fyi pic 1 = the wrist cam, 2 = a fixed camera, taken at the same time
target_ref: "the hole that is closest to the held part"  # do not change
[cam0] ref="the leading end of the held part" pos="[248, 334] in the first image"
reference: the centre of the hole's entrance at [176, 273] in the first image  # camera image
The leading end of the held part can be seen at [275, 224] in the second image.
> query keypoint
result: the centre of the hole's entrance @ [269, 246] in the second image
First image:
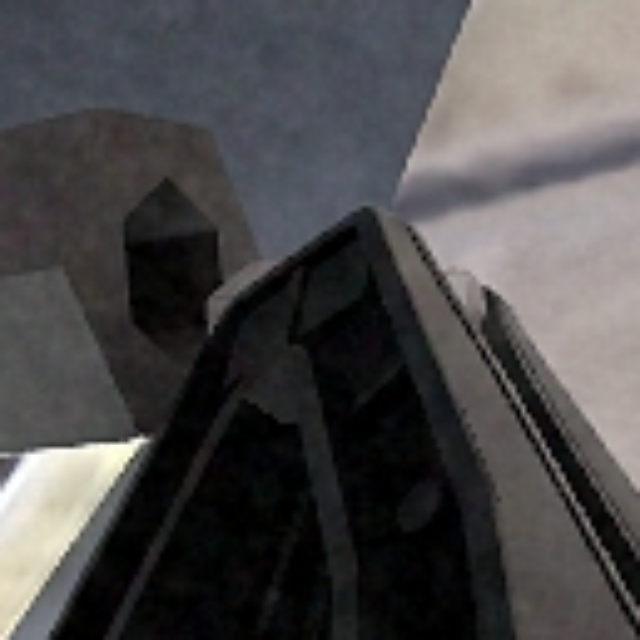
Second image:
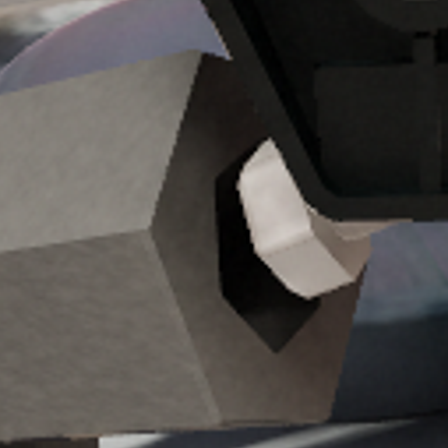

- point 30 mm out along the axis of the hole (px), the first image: [581, 204]
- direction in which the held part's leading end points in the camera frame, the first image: [-0.74, 0.10, 0.67]
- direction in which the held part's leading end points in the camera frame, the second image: [-0.84, 0.24, 0.49]
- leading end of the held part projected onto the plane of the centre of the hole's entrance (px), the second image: [222, 232]
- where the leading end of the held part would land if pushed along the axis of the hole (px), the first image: [201, 341]

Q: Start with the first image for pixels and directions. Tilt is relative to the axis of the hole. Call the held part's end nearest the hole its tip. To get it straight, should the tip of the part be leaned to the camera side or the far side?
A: Lean it 15° to the camera side.

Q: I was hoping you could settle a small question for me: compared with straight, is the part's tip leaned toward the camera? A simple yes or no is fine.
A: No

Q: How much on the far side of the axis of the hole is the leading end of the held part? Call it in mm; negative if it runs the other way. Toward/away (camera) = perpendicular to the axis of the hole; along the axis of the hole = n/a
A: 1.8

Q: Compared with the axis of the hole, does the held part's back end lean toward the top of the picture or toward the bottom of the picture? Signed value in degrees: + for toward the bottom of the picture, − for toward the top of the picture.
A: 0

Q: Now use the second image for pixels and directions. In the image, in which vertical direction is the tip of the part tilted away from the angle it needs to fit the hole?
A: Down

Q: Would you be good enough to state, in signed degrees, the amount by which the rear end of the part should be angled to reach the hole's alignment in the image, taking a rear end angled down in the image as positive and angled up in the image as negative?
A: +12°
